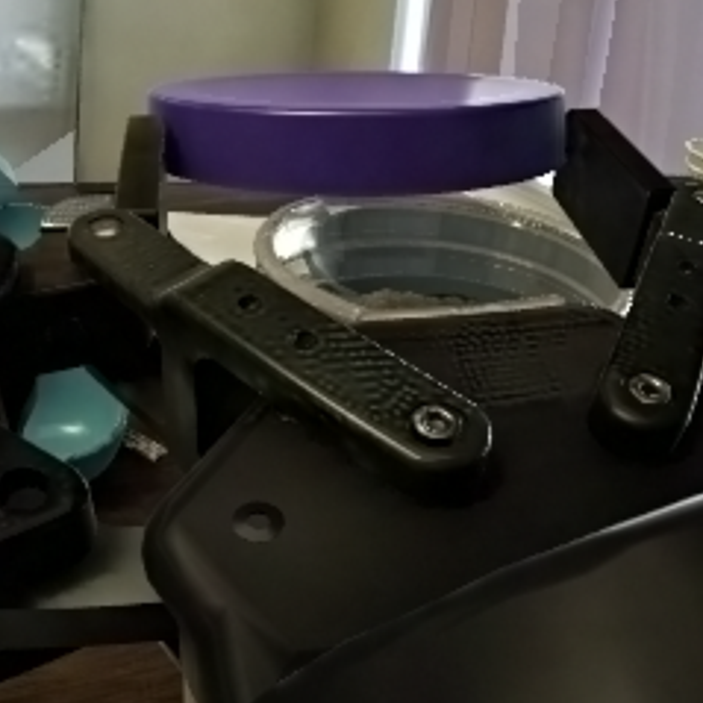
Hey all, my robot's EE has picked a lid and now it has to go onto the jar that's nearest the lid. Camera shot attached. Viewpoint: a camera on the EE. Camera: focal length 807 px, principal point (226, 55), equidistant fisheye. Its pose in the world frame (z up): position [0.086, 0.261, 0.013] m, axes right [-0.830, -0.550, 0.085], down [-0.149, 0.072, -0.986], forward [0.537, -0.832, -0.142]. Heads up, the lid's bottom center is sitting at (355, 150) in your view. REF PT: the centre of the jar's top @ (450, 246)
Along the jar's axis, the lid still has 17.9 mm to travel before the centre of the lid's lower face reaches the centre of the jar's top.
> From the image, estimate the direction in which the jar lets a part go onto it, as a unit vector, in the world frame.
[0.00, 0.00, -1.00]
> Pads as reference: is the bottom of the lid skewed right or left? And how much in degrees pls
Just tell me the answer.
Right, 0.3 deg
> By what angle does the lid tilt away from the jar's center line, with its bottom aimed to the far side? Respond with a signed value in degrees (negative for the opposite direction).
-3.8
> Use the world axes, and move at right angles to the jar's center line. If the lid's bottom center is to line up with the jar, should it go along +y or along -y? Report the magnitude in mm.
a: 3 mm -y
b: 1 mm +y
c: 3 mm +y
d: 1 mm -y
a
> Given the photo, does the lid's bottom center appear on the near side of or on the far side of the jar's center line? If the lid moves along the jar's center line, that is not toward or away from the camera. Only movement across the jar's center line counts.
Far side
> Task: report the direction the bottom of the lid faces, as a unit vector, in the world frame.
[-0.13, 0.02, -0.99]
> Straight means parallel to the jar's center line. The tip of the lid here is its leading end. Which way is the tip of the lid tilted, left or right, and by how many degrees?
Right, 6.7 degrees
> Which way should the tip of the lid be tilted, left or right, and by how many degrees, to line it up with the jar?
Left, 6.7 degrees
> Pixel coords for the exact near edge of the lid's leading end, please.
(328, 196)
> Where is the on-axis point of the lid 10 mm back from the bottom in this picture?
(356, 106)
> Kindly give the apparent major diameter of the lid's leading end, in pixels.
422 px
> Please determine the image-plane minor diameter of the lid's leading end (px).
74 px
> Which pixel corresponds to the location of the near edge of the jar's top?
(452, 329)
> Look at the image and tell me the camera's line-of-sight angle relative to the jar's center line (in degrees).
70.3 deg
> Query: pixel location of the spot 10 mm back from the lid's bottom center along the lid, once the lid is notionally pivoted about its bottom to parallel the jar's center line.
(361, 106)
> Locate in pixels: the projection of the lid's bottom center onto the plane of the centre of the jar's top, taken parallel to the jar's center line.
(346, 224)
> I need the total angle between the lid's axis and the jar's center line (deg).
7.6 deg
